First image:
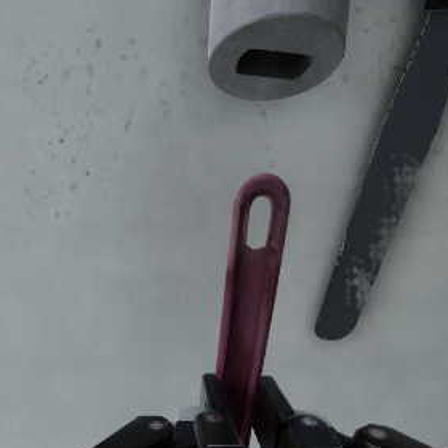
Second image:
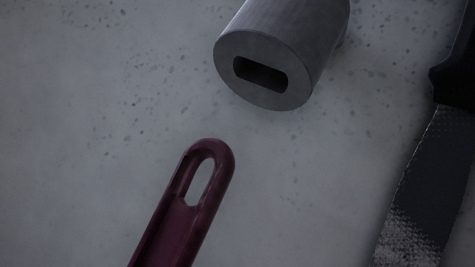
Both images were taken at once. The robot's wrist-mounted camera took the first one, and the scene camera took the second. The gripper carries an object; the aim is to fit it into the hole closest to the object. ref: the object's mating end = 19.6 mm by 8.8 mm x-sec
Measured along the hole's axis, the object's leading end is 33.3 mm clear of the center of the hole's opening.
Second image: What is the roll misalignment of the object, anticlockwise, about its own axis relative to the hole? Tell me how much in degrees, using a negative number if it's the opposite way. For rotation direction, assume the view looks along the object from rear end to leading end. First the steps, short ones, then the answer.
Across its leading end, its midline runs from [207, 135] to [231, 143]
Matched to the hole, that would run from [206, 134] to [232, 145]
So it's rolled about 13° anticlockwise
Final answer: 13
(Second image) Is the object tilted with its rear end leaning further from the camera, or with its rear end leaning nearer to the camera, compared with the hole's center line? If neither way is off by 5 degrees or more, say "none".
further
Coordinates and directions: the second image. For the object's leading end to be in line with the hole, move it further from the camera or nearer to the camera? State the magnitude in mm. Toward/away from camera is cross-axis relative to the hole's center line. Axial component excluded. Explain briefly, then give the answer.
The second image: leading end at [219, 139], hole at [259, 74]
The first image: leading end at [265, 172], hole at [273, 65]
Let g be the gap along the axis, d the offset away from the second image's camera, and s the offset to the right in the second image
s ≈ 0.0 mm
In the second image it looks 26.2 mm out along the axis: 0.79 g + 0.61 d = 26.2
In the first image it looks 0.1 mm across the axis (right is positive): -0.62 d + 0.79 s = 0.1
Solving: g = 33.3 mm, d = -0.2 mm
Final answer: further, 0.2 mm
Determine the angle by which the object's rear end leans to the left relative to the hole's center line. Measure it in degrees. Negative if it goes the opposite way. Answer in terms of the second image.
-6
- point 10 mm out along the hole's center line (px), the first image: [270, 98]
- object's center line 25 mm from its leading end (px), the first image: [255, 250]
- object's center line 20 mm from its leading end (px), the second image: [194, 192]
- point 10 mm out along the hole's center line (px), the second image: [248, 92]
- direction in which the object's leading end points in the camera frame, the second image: [0.40, -0.88, 0.25]
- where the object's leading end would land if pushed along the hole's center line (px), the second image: [260, 74]
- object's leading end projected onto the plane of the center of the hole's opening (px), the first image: [273, 64]
